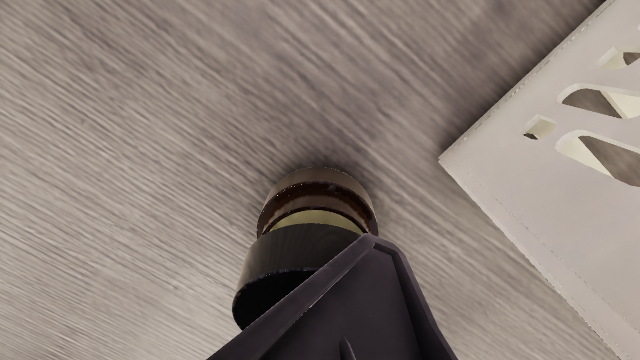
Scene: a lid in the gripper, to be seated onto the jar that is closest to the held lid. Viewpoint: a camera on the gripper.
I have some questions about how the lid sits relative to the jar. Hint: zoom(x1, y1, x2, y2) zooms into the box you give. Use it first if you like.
zoom(160, 130, 390, 360)
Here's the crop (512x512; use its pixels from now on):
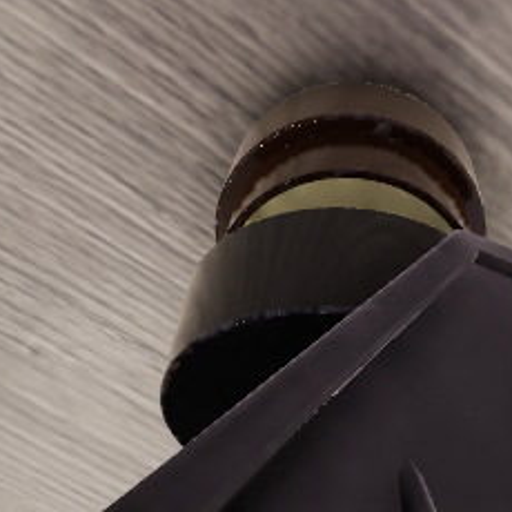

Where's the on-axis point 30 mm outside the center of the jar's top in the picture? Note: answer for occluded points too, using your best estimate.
[337, 446]

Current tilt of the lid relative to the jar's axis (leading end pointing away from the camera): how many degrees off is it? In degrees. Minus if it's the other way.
-15.2

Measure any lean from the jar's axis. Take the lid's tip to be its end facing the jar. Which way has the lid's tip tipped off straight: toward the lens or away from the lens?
Toward the lens, by 15.2°.

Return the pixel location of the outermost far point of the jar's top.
[340, 389]

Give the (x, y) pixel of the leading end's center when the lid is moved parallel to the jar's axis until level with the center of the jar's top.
[347, 287]

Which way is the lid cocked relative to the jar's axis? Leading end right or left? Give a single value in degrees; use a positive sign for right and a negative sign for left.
0.1

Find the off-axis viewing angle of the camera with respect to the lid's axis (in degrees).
53.6°

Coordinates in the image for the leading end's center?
[345, 318]

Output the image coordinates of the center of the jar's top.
[347, 286]

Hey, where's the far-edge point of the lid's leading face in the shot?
[340, 404]

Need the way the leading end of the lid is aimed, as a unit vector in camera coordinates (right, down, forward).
[0.04, -0.61, 0.79]
